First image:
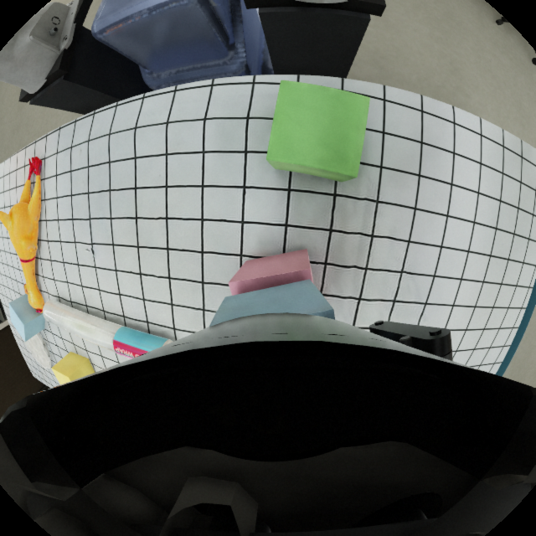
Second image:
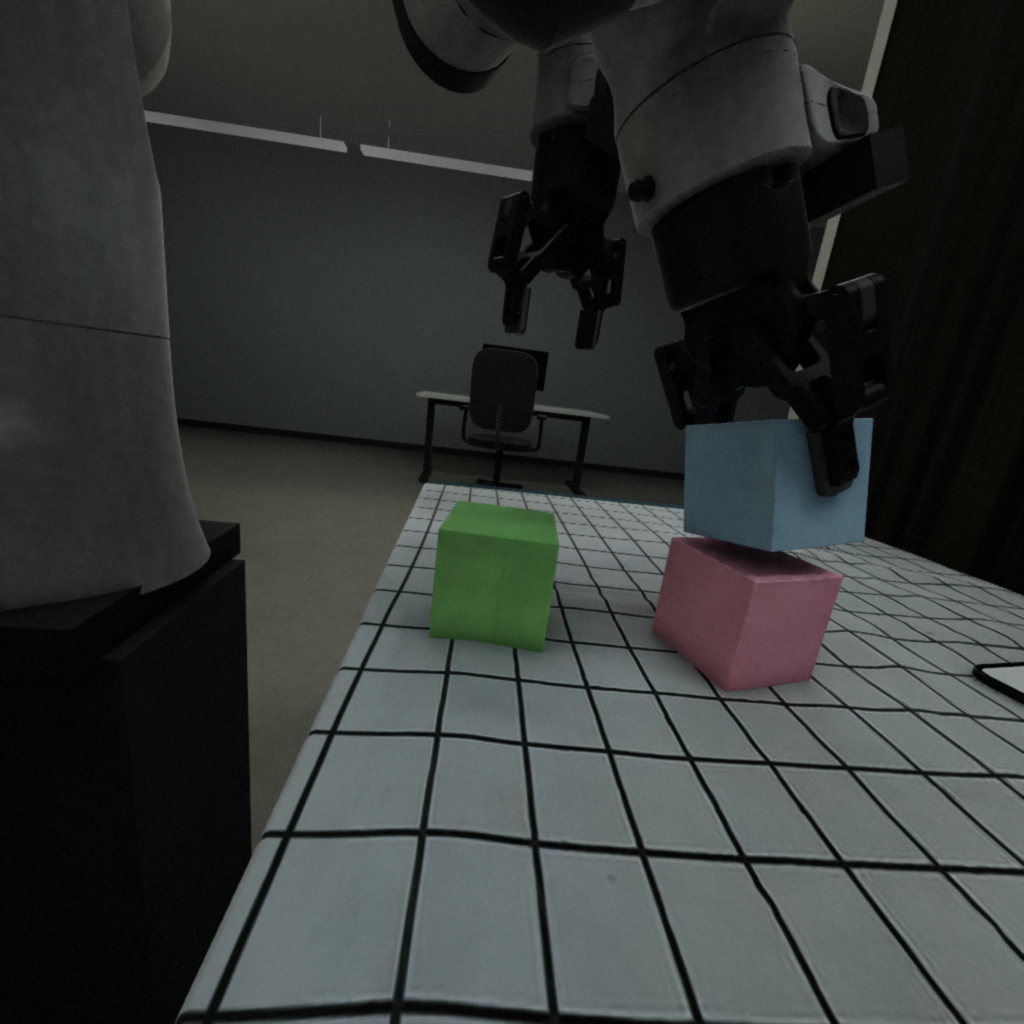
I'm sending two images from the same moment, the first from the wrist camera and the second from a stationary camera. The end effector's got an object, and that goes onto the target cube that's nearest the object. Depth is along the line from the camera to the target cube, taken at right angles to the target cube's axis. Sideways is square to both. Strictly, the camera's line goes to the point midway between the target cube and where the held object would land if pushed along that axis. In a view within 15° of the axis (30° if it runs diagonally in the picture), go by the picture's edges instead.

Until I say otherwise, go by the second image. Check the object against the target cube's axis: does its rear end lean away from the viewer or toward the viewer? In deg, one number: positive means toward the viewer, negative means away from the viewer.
-1

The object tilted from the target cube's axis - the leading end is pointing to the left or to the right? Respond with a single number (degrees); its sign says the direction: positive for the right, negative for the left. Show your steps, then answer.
Leading end at (767, 537)
50 mm back along its center line: (771, 456)
If it were straight, that would be at (789, 458)
The difference has a component of 17.7 px to the left
At about 1.86 px/mm, that's 17.7 / 1.86 = 9.5 mm
Its rear end leans asin(9.5 / 50) = 11° that way, so its leading end points to the right
So: 11

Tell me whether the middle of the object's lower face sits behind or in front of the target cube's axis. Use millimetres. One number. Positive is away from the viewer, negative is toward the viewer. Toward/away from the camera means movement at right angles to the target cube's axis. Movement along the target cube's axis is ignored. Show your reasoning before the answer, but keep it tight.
The second image: leading end at (767, 537), target cube at (752, 555)
The first image: leading end at (275, 327), target cube at (276, 312)
Let g be the gap along the axis, d the offset away from the second image's camera, and s the offset to the right in the second image
s ≈ 5.5 mm
In the second image it looks 13.6 mm out along the axis: 0.97 g + 0.25 d = 13.6
In the first image it looks 1.6 mm across the axis (right is positive): 0.88 d - 0.48 s = 1.6
Solving: g = 12.8 mm, d = 4.8 mm
So: 4.8
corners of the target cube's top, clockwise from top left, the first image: (227, 282), (310, 268), (322, 339), (248, 348)
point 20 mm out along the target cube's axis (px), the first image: (274, 324)
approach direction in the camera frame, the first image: [0.13, -0.31, 0.94]
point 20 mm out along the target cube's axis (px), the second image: (760, 525)
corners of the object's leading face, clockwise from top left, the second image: (683, 533), (764, 524), (865, 541), (772, 554)
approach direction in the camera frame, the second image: [-0.12, 0.96, 0.25]
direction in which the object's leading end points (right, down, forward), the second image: [0.03, 0.99, 0.14]
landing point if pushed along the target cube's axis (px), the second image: (762, 556)
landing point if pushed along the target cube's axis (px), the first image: (277, 320)

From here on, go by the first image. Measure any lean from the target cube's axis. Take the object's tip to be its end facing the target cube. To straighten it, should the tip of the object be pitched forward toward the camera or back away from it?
The tip should be pitched forward toward the camera.
